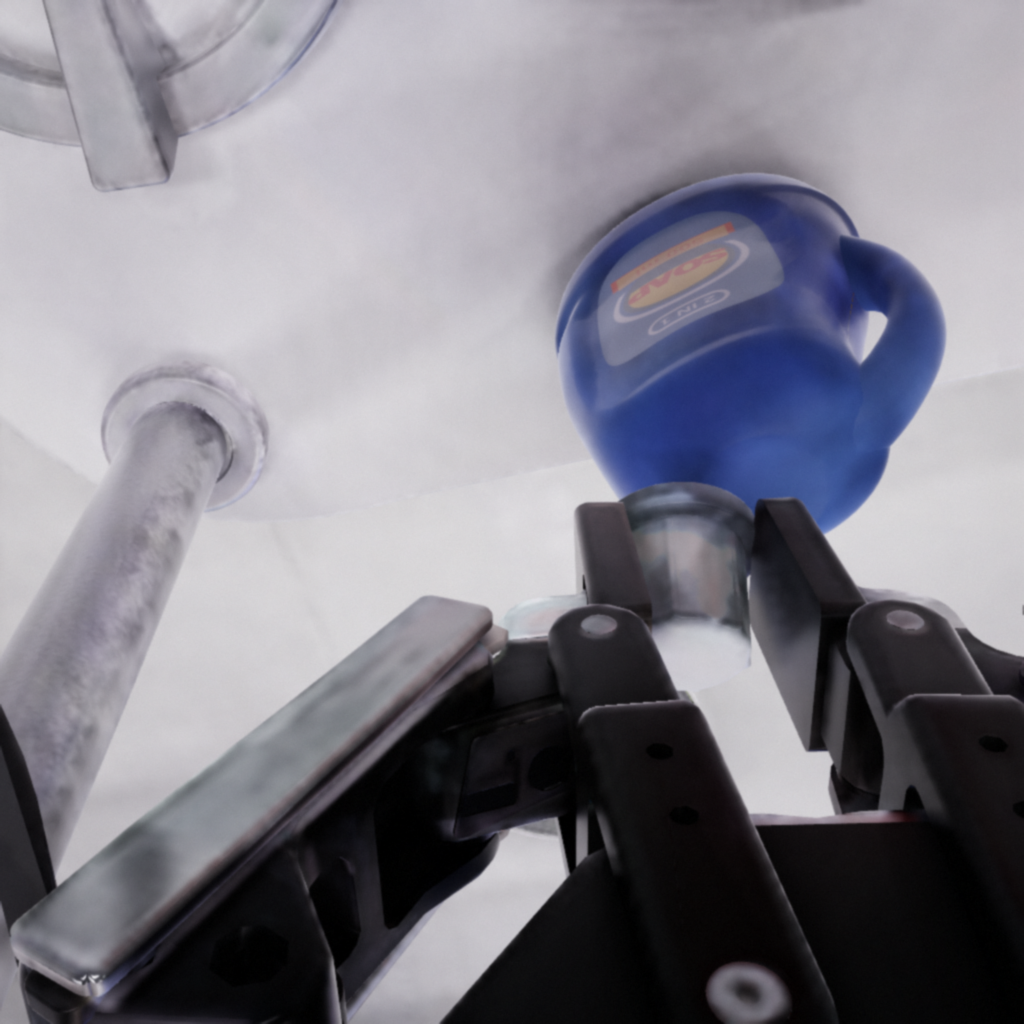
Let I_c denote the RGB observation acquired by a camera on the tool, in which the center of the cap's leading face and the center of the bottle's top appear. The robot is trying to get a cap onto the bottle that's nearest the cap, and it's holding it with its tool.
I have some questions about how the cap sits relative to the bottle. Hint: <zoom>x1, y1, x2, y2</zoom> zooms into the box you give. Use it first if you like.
<zoom>340, 260, 890, 810</zoom>
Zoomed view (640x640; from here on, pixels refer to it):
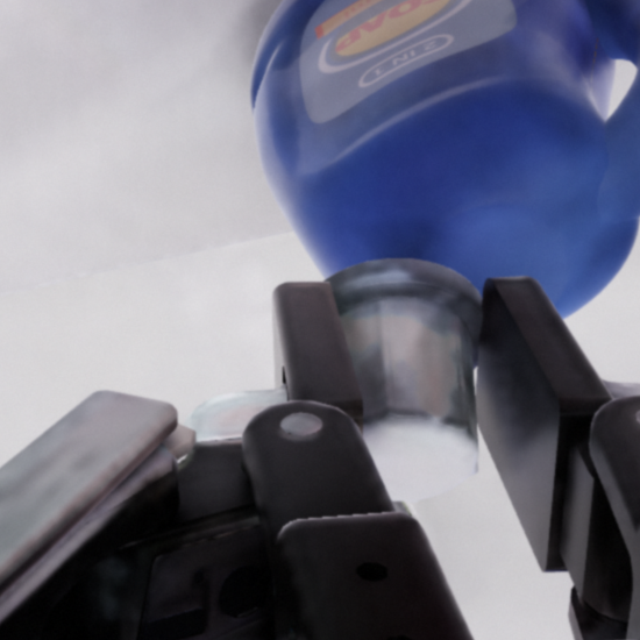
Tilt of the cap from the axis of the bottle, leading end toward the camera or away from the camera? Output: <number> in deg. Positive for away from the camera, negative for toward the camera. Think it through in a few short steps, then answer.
Leading end at (391, 320)
20 mm back along its center line: (401, 437)
If it were straight, that would be at (410, 408)
The difference has a component of 29.3 px away from the camera
At about 6.18 px/mm, that's 29.3 / 6.18 = 4.7 mm
Its rear end leans asin(4.7 / 20) = 14° that way, so its leading end points toward the camera
Answer: -14
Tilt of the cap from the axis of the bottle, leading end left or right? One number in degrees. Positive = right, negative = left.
+7
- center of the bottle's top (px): (496, 271)
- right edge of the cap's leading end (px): (485, 302)
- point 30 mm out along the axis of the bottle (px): (541, 393)
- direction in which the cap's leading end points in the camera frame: [0.04, -0.74, 0.67]
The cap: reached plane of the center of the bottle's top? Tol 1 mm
no
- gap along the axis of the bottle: 12.9 mm
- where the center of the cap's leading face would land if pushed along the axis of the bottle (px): (380, 272)
